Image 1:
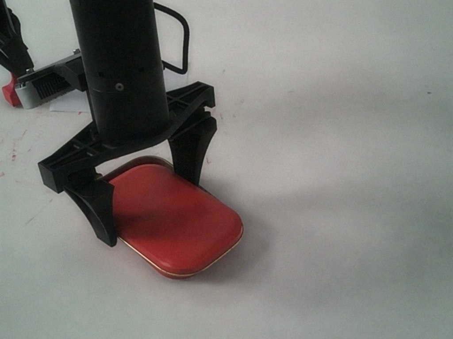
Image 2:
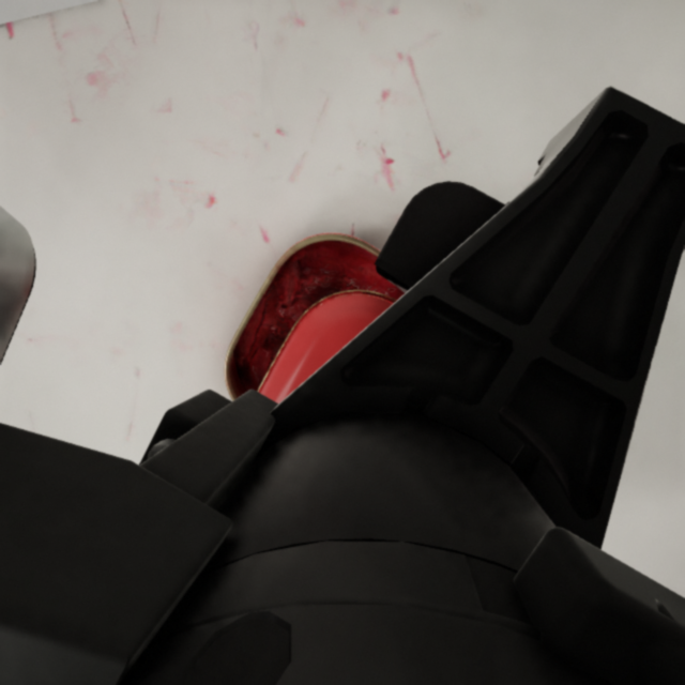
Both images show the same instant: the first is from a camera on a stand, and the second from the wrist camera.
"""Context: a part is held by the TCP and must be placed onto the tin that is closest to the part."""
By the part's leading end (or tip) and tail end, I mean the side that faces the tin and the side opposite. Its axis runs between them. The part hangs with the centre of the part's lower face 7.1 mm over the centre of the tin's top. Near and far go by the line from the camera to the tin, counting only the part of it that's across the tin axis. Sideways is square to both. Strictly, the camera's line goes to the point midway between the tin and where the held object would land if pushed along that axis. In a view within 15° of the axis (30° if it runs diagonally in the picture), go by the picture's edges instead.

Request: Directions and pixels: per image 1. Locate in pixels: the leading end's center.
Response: x=165, y=217

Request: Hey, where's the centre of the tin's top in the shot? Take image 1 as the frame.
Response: x=162, y=204

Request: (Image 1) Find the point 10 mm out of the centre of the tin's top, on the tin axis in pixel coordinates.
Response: x=161, y=196

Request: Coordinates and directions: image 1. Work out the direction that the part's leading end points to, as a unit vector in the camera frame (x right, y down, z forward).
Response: [0.01, 0.78, 0.63]

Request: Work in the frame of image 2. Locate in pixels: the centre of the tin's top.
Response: x=401, y=393

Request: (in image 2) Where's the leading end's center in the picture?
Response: x=428, y=449

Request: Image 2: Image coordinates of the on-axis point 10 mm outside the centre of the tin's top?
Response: x=405, y=403

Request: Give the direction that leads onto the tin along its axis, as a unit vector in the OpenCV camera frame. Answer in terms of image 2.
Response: [-0.02, -0.24, 0.97]

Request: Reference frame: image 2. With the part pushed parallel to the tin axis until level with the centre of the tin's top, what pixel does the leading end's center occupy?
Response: x=424, y=440

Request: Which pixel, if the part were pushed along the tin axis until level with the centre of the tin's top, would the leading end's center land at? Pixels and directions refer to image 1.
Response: x=165, y=222

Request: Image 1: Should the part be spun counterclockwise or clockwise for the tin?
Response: Clockwise

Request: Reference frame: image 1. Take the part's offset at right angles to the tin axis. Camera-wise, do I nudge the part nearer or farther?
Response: farther

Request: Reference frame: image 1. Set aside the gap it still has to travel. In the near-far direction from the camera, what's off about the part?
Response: It's too near the camera.

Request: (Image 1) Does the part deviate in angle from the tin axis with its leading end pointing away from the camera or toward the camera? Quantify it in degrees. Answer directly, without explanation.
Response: Toward, 5 degrees

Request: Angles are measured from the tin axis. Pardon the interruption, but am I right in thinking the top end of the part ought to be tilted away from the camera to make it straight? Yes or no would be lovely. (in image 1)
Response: No

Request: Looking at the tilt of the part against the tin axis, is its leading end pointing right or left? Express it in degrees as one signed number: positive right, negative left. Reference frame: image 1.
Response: 0
